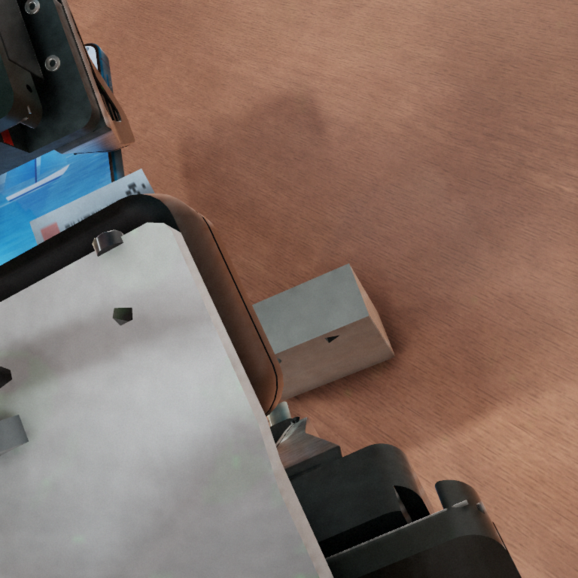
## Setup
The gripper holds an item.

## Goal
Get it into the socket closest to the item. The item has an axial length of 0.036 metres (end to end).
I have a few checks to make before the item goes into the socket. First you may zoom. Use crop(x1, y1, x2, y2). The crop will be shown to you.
crop(210, 340, 320, 450)
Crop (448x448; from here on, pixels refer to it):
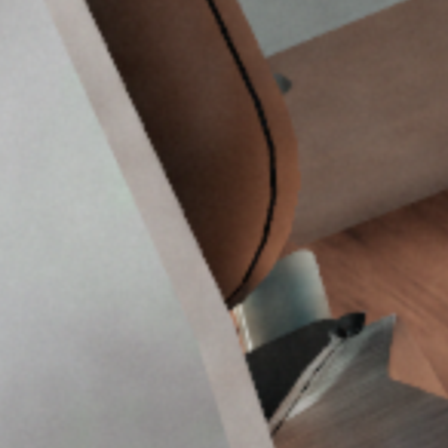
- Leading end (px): (270, 269)
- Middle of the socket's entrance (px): (228, 102)
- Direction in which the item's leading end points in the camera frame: [-0.25, -0.72, 0.65]
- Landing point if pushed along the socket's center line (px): (227, 112)
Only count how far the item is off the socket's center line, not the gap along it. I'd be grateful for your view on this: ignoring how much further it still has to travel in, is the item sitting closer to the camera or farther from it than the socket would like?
farther
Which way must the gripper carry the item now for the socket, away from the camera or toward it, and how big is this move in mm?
Toward the camera, 2.3 mm.
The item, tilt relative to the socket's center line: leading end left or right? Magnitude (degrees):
0°
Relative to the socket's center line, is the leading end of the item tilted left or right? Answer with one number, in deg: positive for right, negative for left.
0
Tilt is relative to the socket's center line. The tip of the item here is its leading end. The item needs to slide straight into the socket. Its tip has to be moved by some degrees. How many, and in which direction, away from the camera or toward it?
13 degrees, toward the camera.
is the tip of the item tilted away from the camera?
yes
